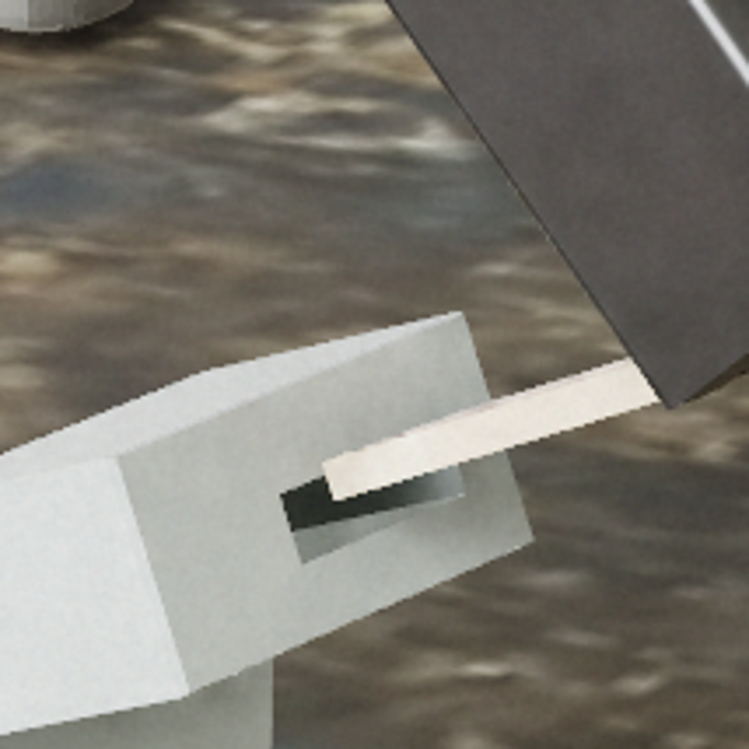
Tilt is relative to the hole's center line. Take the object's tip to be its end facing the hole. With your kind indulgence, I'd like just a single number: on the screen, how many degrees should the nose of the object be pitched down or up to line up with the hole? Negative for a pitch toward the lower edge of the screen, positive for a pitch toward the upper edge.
+3.5°
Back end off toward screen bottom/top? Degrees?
Toward screen top, 3.5°
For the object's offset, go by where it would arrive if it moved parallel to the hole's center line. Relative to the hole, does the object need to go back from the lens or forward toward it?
Forward toward the lens, 2 mm.
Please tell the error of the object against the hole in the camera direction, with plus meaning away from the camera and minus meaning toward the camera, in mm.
+2 mm
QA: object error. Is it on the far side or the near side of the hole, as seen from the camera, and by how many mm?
Far side, 2 mm
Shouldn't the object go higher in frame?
No
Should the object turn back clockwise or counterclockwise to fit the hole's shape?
counterclockwise
